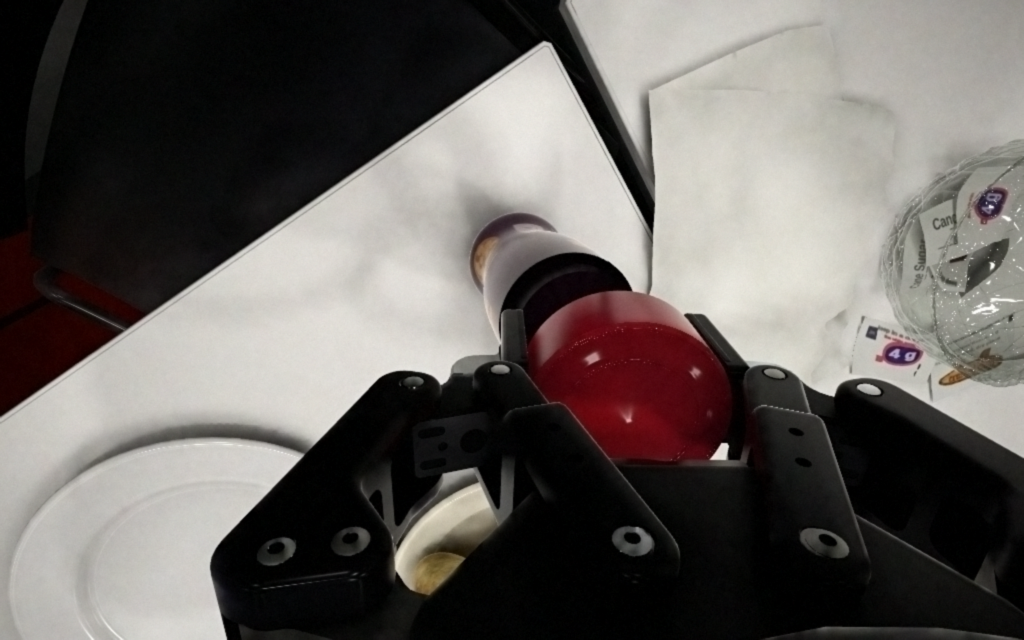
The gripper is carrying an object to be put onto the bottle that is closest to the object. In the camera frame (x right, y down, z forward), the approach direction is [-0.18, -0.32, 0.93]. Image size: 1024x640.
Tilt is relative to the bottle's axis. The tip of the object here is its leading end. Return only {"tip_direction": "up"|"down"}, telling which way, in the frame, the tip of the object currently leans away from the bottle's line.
{"tip_direction": "up"}
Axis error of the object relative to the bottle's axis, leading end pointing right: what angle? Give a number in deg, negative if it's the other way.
9.8
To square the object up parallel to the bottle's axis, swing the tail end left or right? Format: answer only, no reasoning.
right
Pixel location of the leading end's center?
[612, 375]
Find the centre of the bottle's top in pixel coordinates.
[578, 333]
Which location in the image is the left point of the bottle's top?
[514, 338]
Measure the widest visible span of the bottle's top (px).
130
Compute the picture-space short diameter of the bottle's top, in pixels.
115
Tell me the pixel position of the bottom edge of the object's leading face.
[606, 450]
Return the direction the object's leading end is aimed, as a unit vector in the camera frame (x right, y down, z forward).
[-0.01, -0.40, 0.92]
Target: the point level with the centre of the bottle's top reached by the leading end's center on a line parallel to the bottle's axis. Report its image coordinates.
[577, 334]
